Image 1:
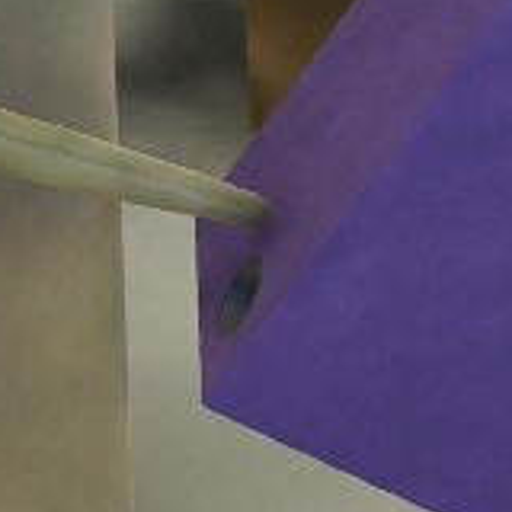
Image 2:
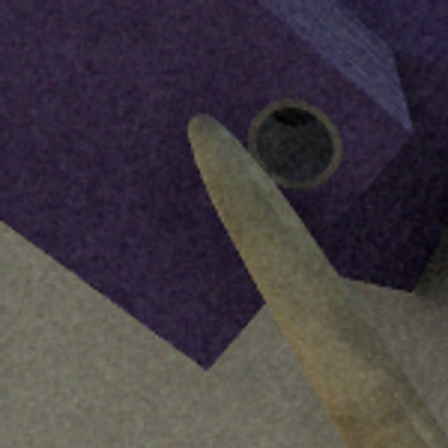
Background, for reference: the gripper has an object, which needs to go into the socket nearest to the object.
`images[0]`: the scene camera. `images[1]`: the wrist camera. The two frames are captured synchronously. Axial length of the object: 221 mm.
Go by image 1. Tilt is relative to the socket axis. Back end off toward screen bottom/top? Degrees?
Toward screen bottom, 11.0°
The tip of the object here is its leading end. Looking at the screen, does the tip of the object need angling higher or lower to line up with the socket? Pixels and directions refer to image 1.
Lower
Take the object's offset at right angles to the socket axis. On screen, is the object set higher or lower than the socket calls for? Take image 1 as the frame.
higher
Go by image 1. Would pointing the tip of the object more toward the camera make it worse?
Yes
